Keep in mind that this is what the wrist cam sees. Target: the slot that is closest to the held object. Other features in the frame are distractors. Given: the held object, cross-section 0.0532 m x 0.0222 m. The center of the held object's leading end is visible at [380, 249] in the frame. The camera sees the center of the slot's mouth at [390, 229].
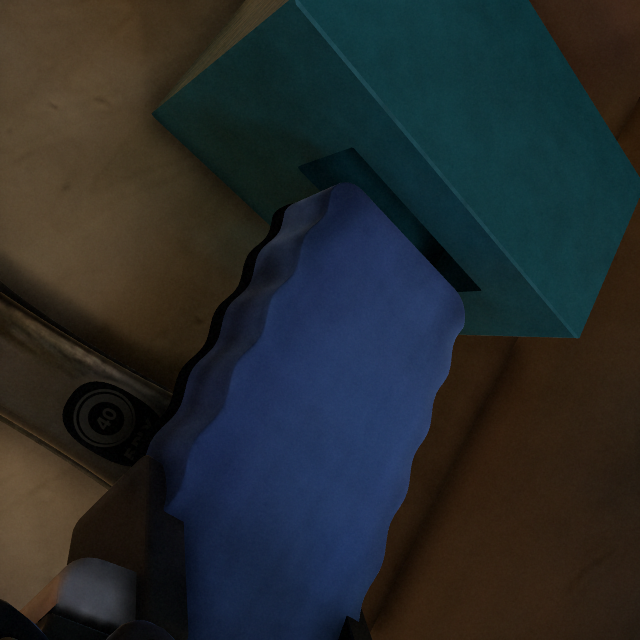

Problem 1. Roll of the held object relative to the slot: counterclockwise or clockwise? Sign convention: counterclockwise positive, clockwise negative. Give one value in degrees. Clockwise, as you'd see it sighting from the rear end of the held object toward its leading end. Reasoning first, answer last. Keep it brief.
Across its leading end, its midline runs from [321, 189] to [431, 301]
Matched to the slot, that would run from [321, 190] to [431, 301]
So it's rolled about 0°
=> 0
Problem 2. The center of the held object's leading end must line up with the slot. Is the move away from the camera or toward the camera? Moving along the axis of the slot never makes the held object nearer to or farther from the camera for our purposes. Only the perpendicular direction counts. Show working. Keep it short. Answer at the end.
Leading end at [380, 249], slot at [390, 229]
Gap along the axis ≈ 8.6 mm
Pushed straight in, it lands at [395, 224]
Its miss has a component of 7.0 px toward the camera
Scale that way ≈ 1.92 px/mm
Offset = 7.0 / 1.92 = 3.6 mm
=> Away
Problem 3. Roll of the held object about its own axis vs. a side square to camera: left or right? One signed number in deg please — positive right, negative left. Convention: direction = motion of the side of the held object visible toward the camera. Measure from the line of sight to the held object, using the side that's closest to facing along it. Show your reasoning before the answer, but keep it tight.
Across its leading end, its midline runs from [321, 189] to [431, 301]
Square to the camera, that would run from [300, 213] to [460, 285]
So it's rolled about 34° right
=> 34
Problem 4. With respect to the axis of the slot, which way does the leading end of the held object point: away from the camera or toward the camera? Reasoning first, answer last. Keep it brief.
If it were straight, the held object would be seen about 62° from end-on
It's seen about 55° from end-on
Its rear end leans 62 - 55 = 7° toward the camera, so its leading end points away from the camera
=> Away
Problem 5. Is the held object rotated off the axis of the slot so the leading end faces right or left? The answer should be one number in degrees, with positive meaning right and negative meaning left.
-5
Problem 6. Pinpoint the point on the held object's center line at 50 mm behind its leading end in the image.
[302, 419]
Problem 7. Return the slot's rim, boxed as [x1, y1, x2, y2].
[296, 145, 482, 293]
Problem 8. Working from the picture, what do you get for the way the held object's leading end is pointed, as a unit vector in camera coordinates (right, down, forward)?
[0.39, -0.80, 0.46]
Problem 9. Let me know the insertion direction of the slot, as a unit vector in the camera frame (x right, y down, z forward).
[0.49, -0.81, 0.33]
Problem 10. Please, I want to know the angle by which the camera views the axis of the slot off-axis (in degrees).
60°
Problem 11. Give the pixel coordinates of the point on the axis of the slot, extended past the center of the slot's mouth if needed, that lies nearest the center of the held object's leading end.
[376, 254]
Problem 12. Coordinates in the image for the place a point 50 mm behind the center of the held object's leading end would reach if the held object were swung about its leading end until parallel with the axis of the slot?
[281, 415]
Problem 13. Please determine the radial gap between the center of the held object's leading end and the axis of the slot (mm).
3.7 mm
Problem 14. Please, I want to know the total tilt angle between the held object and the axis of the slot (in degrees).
9°
